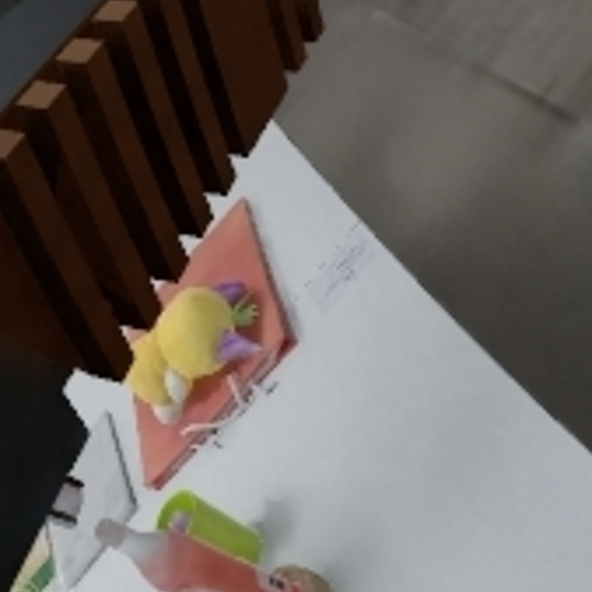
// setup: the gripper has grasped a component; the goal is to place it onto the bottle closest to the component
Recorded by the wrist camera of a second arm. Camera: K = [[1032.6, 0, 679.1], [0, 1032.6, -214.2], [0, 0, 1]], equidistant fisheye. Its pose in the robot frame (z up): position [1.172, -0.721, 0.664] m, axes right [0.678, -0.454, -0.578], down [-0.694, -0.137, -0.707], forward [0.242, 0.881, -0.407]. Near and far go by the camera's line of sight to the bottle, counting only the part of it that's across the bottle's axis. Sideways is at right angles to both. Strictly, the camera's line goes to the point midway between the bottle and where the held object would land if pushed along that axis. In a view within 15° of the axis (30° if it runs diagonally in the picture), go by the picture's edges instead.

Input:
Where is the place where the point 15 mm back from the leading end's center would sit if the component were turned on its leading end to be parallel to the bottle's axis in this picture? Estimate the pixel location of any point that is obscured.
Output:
[60, 497]
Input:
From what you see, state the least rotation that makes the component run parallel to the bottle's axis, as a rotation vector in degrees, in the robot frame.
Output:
[-1, 5, 0]
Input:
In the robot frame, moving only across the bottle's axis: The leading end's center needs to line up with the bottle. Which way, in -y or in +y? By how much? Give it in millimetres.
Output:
Hard to tell from this view: probably between 11.0 mm -y and 7.0 mm +y. I'd look again from closer, or from another side.
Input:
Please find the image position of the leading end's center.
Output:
[75, 505]
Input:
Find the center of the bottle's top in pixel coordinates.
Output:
[101, 527]
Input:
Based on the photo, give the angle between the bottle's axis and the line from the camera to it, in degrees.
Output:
66°
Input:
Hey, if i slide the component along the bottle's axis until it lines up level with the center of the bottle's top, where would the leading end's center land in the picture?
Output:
[105, 521]
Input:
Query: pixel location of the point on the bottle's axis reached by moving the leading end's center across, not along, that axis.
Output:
[71, 512]
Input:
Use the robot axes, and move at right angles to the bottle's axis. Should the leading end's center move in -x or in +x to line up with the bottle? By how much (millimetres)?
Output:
Hard to tell from this view: somewhere between 15.0 mm -x and 3.0 mm +x. I'd look again from closer, or from another side.
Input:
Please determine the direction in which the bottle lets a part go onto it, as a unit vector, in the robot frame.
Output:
[0.00, 0.00, -1.00]
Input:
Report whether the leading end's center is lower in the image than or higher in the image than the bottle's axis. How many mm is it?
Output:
Unclear from this view: somewhere between 15.0 mm higher and 1.0 mm higher. A closer look or another angle would help.
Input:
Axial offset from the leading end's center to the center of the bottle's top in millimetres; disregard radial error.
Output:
Hard to tell at this size: about 0 to 43 mm. A closer look would settle it.
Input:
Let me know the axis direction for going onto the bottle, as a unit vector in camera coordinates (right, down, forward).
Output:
[0.58, 0.71, 0.41]
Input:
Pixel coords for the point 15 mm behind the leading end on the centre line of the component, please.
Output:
[59, 498]
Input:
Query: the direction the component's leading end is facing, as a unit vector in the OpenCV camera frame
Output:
[0.62, 0.65, 0.44]
